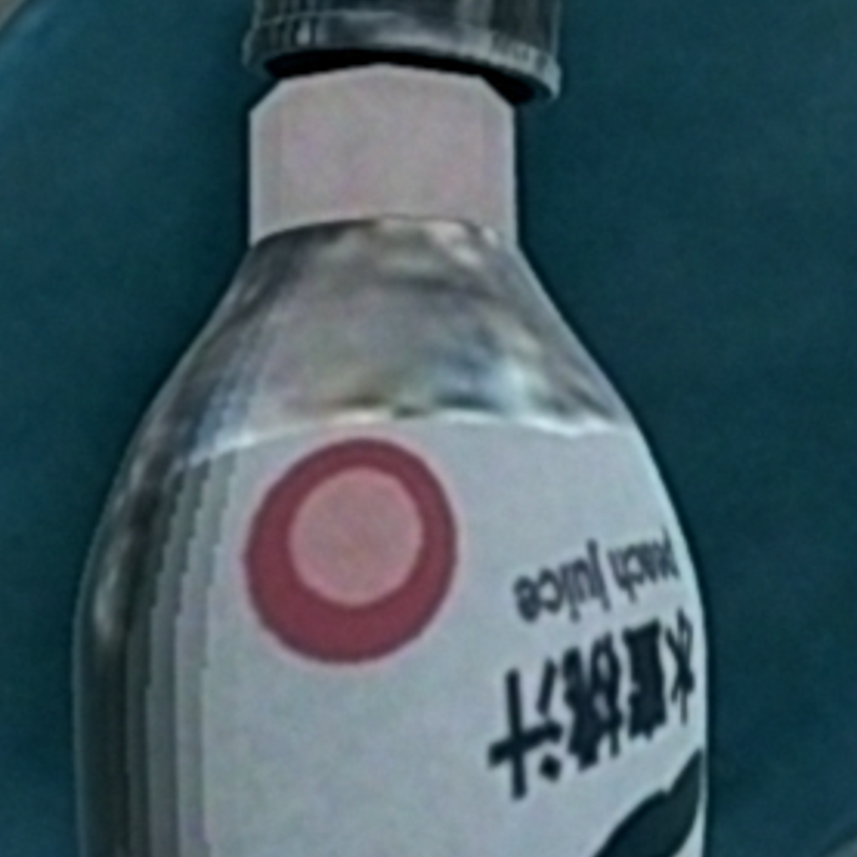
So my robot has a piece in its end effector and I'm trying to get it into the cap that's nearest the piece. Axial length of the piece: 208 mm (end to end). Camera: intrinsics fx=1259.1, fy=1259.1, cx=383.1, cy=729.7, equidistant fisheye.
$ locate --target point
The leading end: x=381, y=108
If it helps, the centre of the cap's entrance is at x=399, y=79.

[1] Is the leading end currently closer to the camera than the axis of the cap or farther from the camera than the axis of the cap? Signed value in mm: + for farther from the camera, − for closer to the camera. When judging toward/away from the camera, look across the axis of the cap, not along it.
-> 1.5

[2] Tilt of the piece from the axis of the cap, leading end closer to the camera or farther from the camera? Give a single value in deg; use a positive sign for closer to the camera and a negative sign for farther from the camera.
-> -7.6

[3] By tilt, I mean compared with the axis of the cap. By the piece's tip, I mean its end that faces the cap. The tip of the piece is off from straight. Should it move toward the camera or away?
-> toward

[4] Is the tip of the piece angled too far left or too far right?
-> Too far left

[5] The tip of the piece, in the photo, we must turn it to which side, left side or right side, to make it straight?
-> right

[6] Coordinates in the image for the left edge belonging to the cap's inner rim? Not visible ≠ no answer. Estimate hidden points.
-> x=261, y=67

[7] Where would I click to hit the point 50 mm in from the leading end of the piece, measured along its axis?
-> x=388, y=563

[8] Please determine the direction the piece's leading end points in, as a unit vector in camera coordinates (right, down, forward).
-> [-0.02, -0.98, -0.18]

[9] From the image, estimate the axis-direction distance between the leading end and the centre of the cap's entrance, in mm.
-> 3.1 mm

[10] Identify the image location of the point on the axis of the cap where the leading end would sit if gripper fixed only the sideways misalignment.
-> x=396, y=107

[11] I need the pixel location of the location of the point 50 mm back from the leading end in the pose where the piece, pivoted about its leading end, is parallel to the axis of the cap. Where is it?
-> x=334, y=554

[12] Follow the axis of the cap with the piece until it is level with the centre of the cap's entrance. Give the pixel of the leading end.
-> x=384, y=81
